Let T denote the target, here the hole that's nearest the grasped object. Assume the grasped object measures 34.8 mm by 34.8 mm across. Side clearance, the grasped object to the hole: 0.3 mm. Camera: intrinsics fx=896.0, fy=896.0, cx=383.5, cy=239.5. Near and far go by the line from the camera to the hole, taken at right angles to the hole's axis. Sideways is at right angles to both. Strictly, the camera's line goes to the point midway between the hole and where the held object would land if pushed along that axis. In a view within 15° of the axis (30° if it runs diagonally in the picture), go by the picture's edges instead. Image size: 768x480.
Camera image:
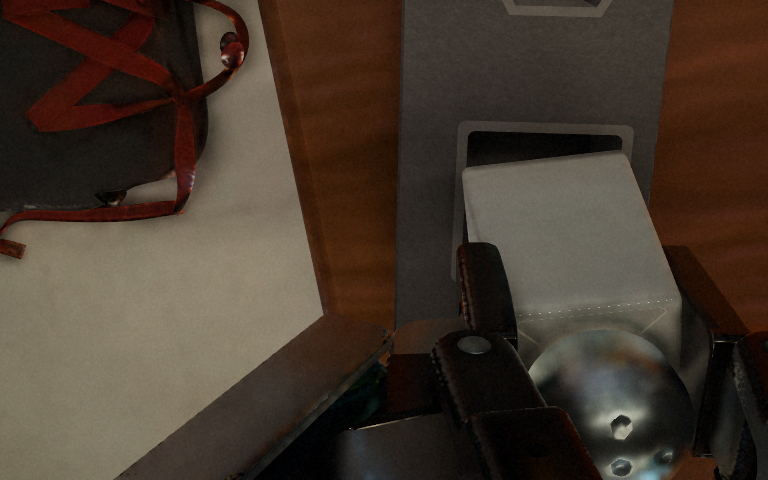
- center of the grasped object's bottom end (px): (546, 229)
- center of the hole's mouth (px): (539, 206)
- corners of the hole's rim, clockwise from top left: (468, 130), (623, 135), (607, 278), (460, 273)
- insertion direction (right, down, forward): [0.05, -0.34, 0.94]
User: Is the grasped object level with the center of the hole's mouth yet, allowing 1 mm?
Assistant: no
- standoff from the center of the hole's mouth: 14.7 mm
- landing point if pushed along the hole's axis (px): (539, 209)
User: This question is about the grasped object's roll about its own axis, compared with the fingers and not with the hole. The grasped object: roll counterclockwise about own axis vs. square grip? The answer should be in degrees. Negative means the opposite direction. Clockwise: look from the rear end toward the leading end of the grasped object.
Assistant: 7
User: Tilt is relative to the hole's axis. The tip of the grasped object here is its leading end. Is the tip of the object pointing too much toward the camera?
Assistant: Yes
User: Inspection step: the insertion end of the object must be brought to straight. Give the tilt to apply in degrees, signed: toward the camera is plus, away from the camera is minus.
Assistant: -6°
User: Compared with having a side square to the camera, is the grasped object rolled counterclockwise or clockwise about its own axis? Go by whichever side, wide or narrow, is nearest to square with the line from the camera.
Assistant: clockwise
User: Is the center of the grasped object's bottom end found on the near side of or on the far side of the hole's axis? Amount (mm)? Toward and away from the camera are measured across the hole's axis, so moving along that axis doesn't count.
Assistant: far side, 0.7 mm
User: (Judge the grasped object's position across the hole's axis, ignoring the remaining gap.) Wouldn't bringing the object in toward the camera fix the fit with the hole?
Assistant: Yes
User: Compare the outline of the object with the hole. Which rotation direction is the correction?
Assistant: Clockwise
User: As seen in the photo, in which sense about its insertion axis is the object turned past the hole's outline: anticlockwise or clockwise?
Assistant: anticlockwise
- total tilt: 6°
